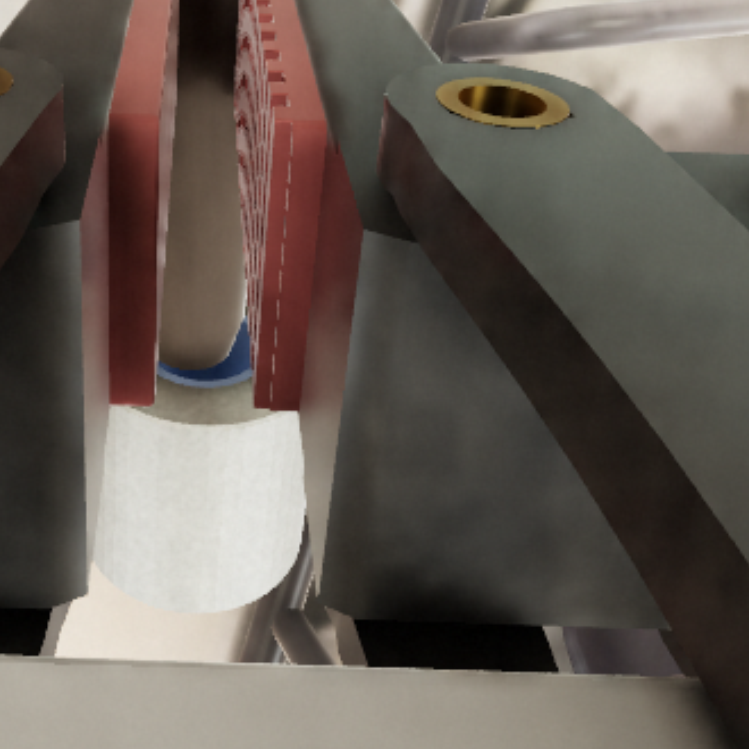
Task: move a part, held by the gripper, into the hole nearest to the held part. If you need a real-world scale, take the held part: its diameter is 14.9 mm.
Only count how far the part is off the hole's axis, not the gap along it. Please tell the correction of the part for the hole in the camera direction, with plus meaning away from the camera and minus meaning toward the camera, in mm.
+1.8 mm
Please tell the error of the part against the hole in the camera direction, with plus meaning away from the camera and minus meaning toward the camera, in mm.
-1.8 mm
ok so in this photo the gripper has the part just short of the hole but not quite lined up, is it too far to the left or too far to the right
too far to the left
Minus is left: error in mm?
-1.9 mm
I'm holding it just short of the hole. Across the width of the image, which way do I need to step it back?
To the right.
